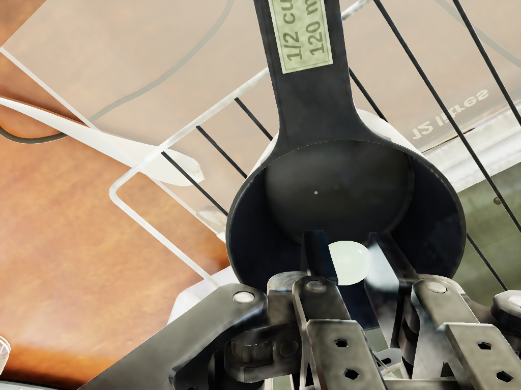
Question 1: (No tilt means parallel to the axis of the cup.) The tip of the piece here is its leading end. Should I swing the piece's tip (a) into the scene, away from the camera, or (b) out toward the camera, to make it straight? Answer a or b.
a
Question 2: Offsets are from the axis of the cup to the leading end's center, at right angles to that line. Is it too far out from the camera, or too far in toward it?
Too far in toward the camera, 1 mm.
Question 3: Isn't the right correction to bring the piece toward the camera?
No
